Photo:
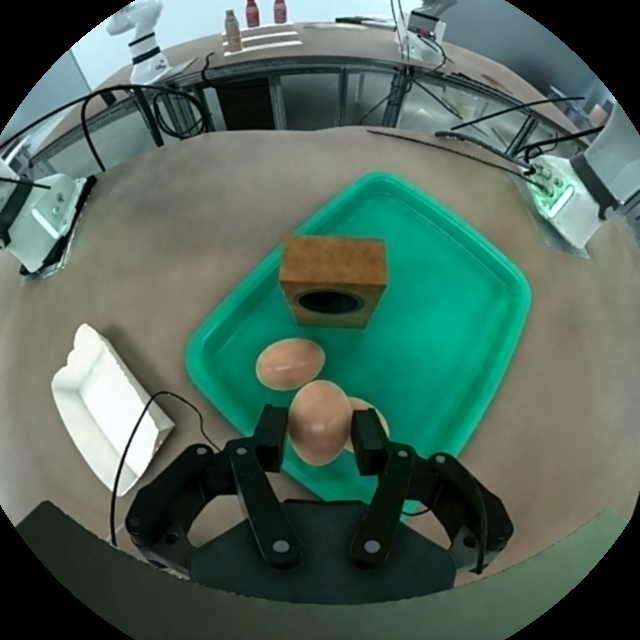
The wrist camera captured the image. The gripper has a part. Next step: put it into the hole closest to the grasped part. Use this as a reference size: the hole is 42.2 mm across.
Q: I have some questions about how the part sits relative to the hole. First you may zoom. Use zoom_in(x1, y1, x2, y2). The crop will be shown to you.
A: zoom_in(250, 290, 490, 530)
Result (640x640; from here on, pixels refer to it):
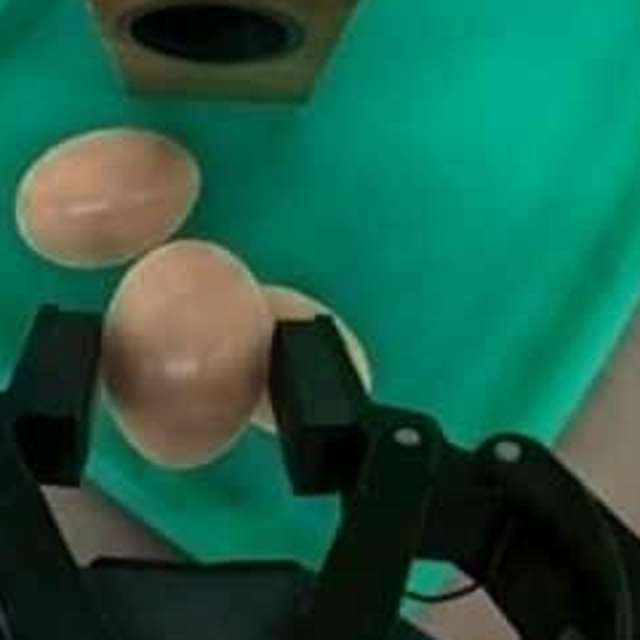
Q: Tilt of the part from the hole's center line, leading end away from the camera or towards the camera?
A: towards
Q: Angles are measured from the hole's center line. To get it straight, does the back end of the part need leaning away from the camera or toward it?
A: Toward the camera
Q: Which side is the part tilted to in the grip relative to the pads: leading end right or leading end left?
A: right
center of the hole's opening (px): (209, 36)
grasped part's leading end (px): (195, 240)
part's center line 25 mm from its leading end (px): (187, 337)
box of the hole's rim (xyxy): [129, 4, 288, 61]
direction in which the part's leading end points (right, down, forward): [0.08, -0.98, 0.18]
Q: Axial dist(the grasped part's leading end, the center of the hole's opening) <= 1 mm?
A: no
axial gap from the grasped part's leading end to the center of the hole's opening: 53.4 mm
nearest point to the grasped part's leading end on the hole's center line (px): (198, 240)
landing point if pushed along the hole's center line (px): (206, 39)
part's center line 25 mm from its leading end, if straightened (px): (189, 339)
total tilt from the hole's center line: 7 degrees
